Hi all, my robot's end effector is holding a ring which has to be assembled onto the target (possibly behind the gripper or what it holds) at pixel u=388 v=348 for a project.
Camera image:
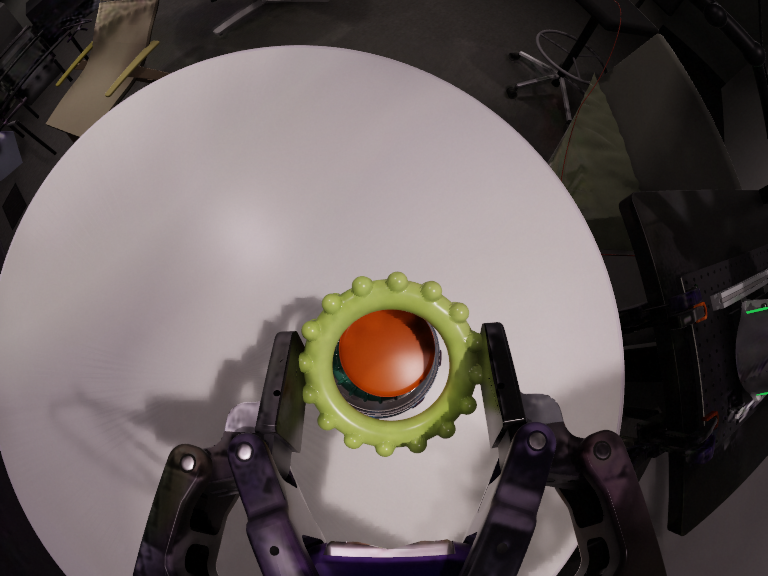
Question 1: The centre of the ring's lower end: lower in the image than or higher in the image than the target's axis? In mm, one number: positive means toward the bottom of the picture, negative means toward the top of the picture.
5.8
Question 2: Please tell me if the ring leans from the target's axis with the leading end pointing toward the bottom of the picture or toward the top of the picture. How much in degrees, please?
15° up
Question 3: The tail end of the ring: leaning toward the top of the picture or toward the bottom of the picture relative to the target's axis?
down
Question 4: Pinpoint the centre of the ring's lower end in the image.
(391, 362)
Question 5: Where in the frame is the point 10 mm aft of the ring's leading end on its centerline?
(390, 370)
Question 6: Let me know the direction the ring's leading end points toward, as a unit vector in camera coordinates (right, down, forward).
[0.03, -0.04, 1.00]
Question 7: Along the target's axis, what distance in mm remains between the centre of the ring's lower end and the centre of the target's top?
Hard to tell when looking along the axis: probably 0 to 13 mm. A side view would help.
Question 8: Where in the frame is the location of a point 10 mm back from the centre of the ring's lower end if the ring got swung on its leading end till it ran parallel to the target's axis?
(393, 362)
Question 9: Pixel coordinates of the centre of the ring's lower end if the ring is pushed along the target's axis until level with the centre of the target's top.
(388, 362)
